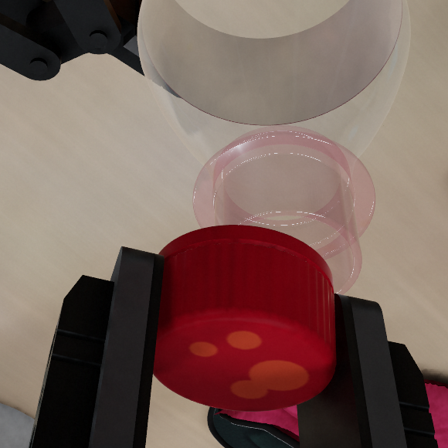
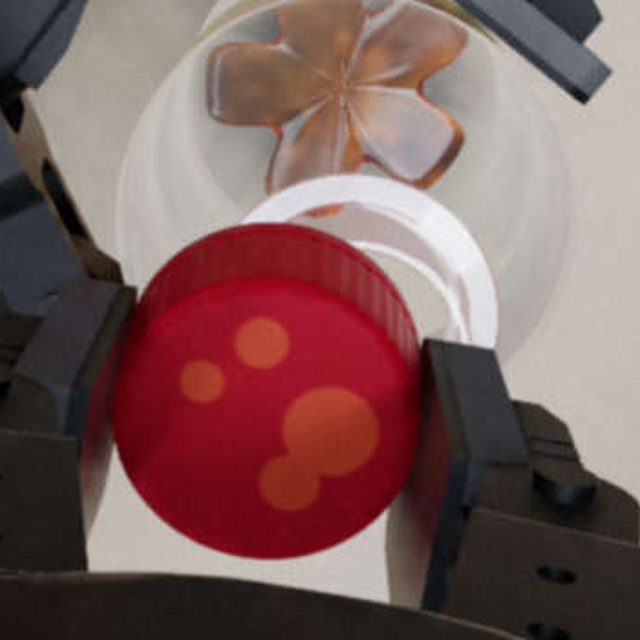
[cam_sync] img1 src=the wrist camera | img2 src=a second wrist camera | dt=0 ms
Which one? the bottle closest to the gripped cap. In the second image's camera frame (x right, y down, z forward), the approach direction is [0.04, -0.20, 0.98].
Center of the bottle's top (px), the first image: [287, 264]
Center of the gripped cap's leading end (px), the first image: [241, 280]
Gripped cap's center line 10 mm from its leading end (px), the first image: [238, 334]
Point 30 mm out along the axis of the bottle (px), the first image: [294, 426]
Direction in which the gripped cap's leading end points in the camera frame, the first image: [0.11, -0.67, 0.73]
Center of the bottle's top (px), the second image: [351, 356]
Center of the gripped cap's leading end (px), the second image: [273, 361]
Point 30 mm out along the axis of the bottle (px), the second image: [348, 447]
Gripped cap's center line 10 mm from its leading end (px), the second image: [266, 401]
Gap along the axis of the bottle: 5 mm
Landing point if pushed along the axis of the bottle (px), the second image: [275, 347]
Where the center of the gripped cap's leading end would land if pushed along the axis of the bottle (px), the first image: [241, 255]
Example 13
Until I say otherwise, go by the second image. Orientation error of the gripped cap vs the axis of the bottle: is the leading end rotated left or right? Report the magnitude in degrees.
0°
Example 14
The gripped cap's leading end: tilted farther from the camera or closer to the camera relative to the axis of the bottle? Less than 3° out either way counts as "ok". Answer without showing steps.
Closer
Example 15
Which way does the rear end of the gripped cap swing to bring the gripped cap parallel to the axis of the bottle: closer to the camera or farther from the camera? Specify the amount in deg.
7° closer
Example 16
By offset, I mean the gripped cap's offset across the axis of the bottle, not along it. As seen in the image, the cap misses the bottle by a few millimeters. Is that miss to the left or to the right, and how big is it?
To the left, 8 mm
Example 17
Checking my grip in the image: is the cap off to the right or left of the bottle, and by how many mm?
Left, 8 mm
